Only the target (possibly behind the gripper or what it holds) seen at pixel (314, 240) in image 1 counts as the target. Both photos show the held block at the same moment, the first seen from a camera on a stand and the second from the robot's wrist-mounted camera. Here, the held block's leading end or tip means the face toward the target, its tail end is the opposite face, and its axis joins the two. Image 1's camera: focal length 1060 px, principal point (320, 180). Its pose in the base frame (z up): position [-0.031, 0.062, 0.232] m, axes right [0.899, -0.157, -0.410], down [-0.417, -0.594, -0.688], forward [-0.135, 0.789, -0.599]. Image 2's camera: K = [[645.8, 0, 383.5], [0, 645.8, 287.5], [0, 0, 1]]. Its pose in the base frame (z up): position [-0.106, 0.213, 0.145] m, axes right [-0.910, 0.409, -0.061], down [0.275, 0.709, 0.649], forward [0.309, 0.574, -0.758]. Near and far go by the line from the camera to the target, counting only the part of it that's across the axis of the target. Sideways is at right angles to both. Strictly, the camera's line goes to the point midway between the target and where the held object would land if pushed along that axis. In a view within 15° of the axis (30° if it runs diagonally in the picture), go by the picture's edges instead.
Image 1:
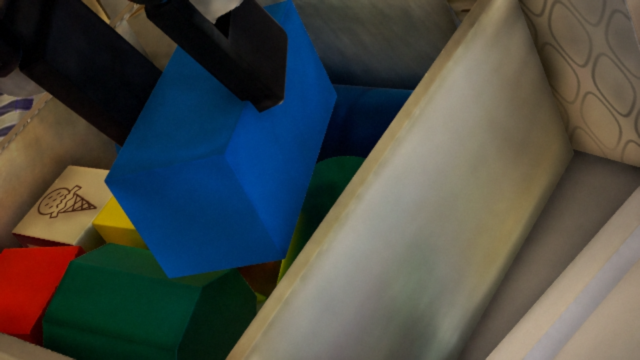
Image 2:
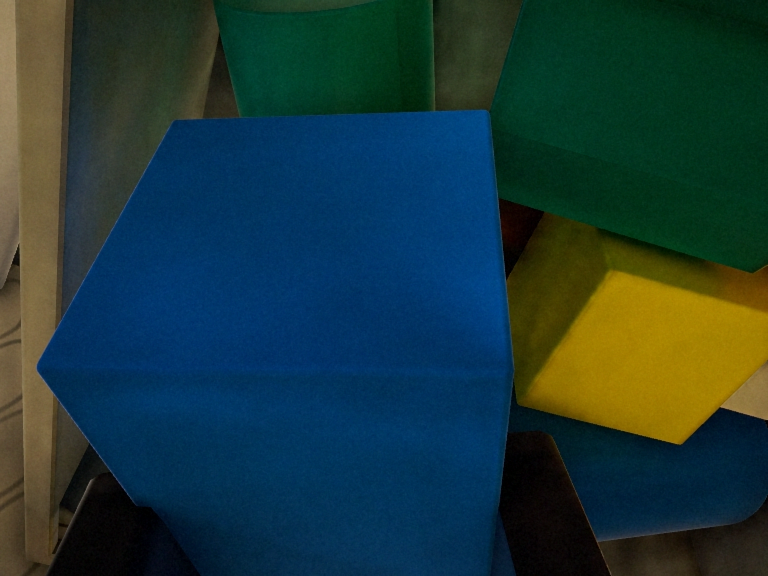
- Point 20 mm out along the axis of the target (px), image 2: (316, 317)
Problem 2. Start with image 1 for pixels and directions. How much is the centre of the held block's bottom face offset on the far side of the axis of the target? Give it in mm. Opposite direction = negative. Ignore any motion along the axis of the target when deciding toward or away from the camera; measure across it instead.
4
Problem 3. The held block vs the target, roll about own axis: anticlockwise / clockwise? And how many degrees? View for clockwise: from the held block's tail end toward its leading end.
Clockwise, 1°
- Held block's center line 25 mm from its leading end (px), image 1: (211, 97)
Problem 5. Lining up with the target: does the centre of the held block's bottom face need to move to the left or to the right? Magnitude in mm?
Right, 4 mm
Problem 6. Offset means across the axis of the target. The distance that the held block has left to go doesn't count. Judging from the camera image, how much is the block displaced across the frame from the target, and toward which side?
4 mm toward the left
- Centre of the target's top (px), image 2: (335, 223)
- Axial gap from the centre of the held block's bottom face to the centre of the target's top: 21 mm
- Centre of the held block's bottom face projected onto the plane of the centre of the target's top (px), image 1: (296, 239)
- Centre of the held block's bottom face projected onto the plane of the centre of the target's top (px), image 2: (372, 229)
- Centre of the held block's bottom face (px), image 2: (359, 327)
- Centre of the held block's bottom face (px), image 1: (258, 181)
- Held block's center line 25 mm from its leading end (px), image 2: (335, 526)
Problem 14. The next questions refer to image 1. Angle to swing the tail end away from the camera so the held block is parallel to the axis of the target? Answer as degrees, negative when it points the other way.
-4
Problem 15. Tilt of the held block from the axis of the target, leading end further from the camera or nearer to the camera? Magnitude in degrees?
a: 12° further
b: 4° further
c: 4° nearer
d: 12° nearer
c
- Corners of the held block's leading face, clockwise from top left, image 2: (171, 117), (490, 106), (473, 455), (286, 452)
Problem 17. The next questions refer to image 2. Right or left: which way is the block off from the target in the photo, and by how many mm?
Right, 5 mm
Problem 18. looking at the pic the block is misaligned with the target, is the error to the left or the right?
to the right
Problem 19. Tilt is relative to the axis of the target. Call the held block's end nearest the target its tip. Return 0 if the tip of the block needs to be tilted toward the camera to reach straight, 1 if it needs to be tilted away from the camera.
1
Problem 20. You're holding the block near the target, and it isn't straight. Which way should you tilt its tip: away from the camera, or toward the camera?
away
